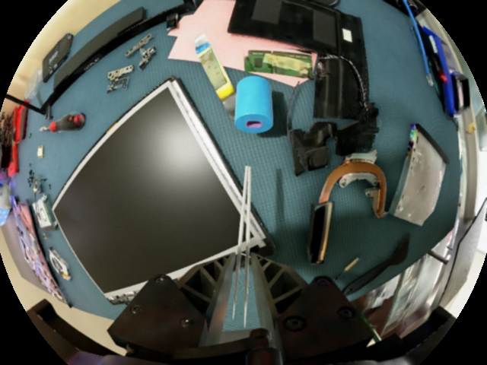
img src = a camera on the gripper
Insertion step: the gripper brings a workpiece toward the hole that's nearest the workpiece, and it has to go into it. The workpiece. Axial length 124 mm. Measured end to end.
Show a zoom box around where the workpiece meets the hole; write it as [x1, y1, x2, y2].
[180, 80, 330, 230]
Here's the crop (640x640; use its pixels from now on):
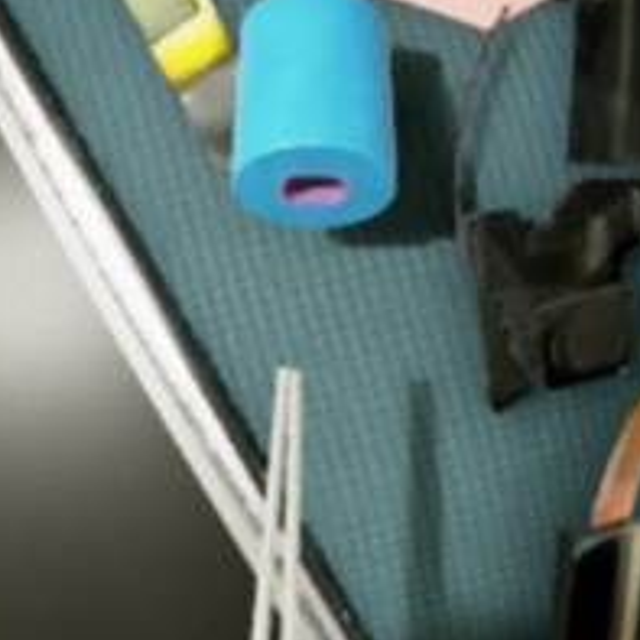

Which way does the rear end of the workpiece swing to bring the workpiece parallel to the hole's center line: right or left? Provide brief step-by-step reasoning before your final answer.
Leading end at [289, 369]
30 mm back along its center line: [279, 567]
If it were straight, that would be at [285, 568]
The difference has a component of 6.1 px left
At about 6.77 px/mm, that's 6.1 / 6.77 = 0.9 mm
Its rear end leans asin(0.9 / 30) = 2° that way, so its leading end points right
Answer: Right

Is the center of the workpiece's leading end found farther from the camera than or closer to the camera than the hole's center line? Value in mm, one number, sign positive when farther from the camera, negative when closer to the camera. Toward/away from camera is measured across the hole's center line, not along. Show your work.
Leading end at [289, 369], hole at [314, 190]
Gap along the axis ≈ 33.8 mm
Pushed straight in, it lands at [293, 179]
Its miss has a component of 10.4 px closer to the camera
Scale that way ≈ 3.01 px/mm
Offset = 10.4 / 3.01 = 3.5 mm
Answer: -3.5

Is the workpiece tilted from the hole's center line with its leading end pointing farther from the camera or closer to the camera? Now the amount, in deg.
Closer, 7 degrees

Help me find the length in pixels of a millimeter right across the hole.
5.8
